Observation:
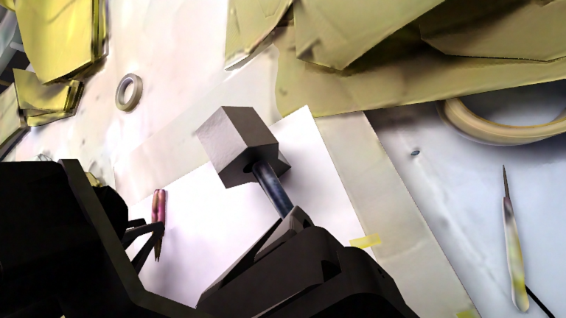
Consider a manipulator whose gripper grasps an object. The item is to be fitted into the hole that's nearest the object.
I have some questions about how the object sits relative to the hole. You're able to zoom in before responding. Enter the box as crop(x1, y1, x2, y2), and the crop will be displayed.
crop(220, 130, 320, 230)
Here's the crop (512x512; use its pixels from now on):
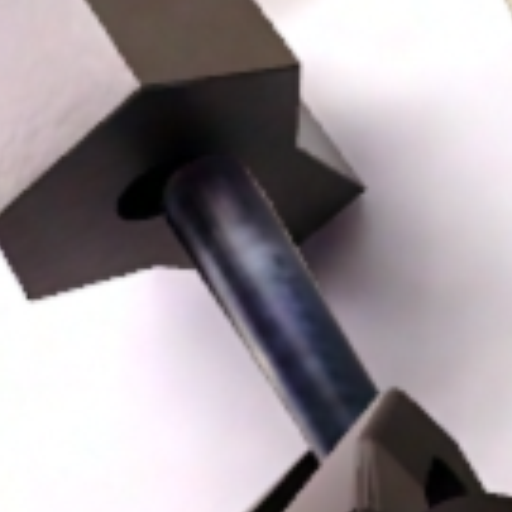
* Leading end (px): (196, 177)
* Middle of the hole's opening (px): (162, 189)
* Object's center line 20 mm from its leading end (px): (257, 275)
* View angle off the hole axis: 64°
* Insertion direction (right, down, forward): [-0.54, -0.75, 0.39]
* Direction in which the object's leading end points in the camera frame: [-0.52, -0.76, 0.38]
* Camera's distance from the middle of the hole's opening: 17.5 cm
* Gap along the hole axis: 1.3 mm
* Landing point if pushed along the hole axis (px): (193, 171)
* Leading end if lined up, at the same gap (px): (166, 195)
